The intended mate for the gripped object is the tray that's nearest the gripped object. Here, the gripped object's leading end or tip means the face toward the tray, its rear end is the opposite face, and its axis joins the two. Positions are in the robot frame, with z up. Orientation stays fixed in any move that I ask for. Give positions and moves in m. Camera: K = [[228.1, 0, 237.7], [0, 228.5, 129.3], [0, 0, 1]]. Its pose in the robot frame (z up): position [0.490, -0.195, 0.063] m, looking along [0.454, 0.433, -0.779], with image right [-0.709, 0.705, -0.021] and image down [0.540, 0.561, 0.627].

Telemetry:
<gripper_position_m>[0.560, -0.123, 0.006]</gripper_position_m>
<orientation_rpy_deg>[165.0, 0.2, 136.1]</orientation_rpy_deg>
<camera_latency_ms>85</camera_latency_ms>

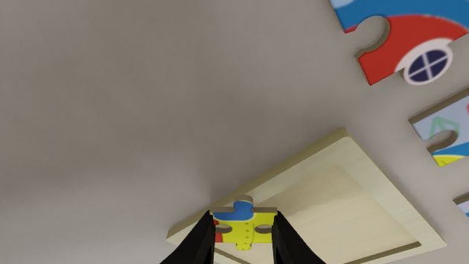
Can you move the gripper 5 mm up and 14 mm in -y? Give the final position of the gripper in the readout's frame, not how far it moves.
[0.560, -0.137, 0.011]

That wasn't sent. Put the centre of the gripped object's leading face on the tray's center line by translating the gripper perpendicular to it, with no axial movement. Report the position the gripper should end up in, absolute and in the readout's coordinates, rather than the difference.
[0.551, -0.085, 0.006]
